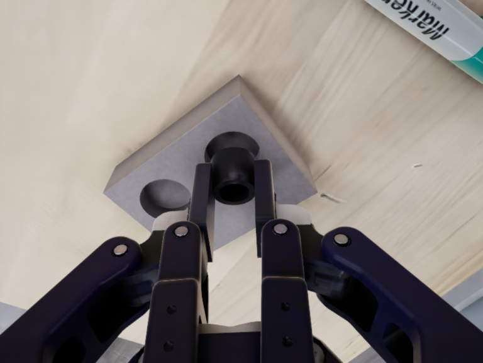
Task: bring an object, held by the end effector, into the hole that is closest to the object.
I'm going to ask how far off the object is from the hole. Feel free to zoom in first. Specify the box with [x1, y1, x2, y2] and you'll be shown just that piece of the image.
[190, 100, 290, 200]
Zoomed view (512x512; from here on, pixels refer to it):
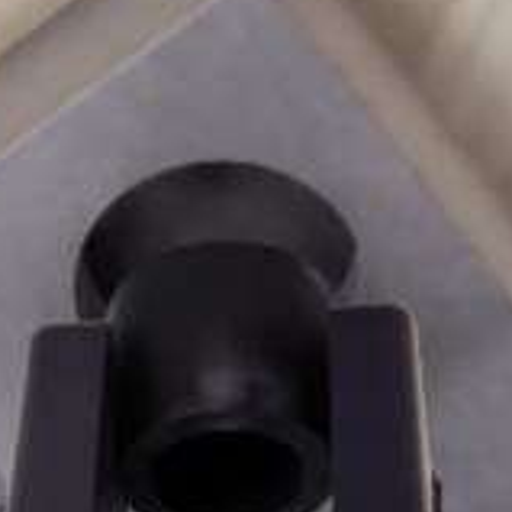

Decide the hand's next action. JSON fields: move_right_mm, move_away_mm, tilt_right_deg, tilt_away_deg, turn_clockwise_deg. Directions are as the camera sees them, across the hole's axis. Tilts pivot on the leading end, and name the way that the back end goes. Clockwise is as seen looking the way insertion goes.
{"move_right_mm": -0.4, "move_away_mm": -0.6, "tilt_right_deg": 0, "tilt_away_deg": -18, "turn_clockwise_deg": 0}
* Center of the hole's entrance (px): [219, 292]
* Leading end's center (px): [223, 319]
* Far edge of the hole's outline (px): [220, 413]
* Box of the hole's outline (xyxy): [73, 160, 364, 412]
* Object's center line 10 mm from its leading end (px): [225, 409]
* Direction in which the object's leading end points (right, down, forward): [-0.03, -0.79, 0.61]
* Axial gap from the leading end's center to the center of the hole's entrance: 3.6 mm
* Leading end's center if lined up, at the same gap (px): [219, 313]
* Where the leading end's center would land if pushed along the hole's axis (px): [223, 297]
